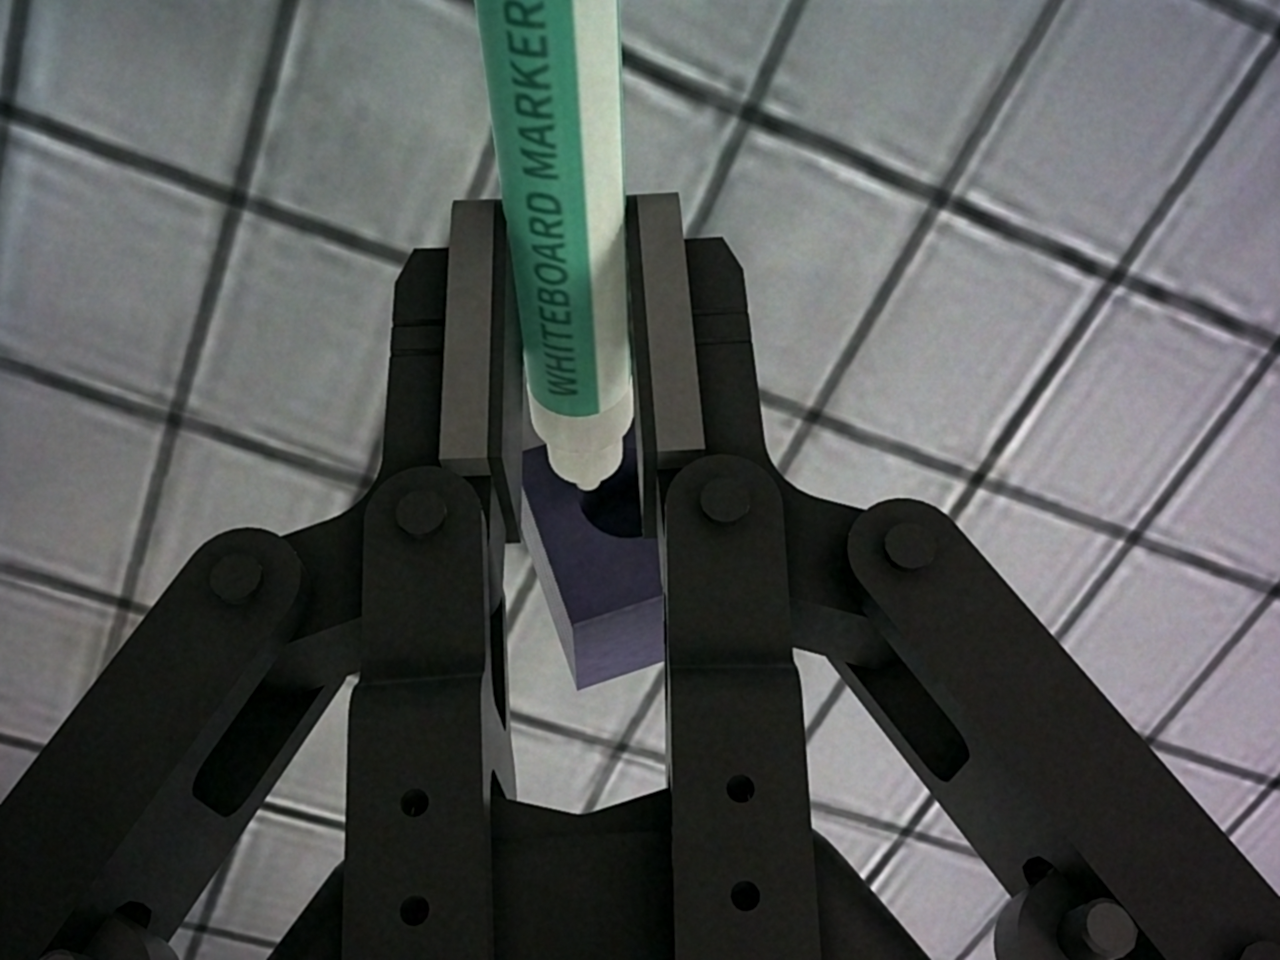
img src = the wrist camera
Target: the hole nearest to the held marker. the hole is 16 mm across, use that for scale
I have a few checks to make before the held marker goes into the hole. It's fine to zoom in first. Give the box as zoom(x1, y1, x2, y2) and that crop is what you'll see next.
zoom(440, 280, 710, 550)
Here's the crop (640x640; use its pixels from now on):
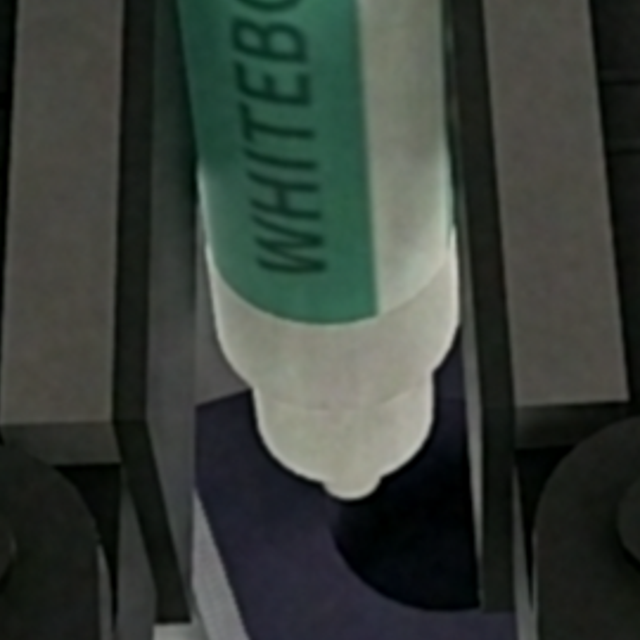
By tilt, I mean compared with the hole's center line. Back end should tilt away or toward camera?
toward
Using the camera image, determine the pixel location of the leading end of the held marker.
(351, 490)
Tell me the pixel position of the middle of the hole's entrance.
(445, 503)
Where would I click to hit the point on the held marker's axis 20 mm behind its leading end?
(336, 305)
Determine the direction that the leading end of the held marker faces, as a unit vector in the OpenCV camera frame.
[0.01, 0.57, 0.82]
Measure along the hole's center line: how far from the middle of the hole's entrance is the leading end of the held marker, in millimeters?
2.0 mm
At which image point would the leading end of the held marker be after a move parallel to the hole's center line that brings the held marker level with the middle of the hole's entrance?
(352, 503)
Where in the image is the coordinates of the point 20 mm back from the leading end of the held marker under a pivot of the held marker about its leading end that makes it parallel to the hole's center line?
(347, 343)
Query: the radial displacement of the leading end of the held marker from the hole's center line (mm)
6.3
